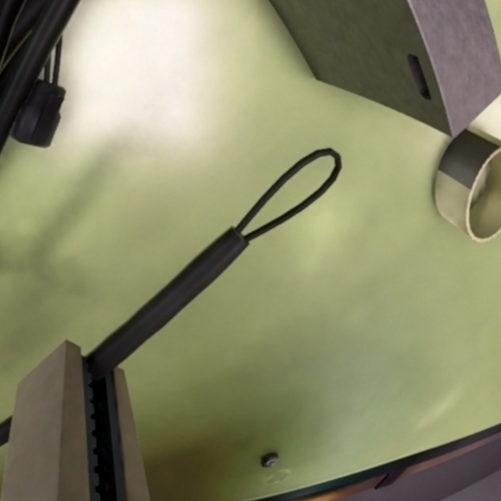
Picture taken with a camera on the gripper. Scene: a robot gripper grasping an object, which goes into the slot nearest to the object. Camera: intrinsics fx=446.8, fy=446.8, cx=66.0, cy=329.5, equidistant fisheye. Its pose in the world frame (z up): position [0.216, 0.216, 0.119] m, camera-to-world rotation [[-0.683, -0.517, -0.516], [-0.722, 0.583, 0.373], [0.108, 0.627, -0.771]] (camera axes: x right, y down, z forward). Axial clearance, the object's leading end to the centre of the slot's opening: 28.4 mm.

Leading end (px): [339, 153]
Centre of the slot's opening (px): [418, 77]
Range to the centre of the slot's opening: 10.5 cm
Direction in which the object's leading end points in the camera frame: [0.65, -0.55, -0.52]
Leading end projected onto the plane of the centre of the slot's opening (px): [430, 77]
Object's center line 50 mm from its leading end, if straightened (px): [137, 314]

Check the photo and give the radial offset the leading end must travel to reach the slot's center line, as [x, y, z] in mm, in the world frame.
[-1.0, 0.0, -3.9]

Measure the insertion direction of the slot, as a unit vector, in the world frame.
[0.00, -1.00, 0.00]

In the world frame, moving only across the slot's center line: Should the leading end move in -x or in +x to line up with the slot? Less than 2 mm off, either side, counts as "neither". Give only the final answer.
neither

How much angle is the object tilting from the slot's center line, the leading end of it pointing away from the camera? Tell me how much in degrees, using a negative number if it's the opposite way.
-10

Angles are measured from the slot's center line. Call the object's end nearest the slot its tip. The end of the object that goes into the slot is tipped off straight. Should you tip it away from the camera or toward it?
away

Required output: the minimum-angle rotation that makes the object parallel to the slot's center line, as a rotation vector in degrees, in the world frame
[7, 0, -6]

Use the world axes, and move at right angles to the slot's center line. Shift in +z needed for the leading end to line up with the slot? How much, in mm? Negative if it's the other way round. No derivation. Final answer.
-4

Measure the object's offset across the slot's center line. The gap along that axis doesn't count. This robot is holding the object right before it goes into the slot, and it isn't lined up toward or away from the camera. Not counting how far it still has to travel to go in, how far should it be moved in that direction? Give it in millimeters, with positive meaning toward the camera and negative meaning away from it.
-4 mm
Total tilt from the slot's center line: 10°
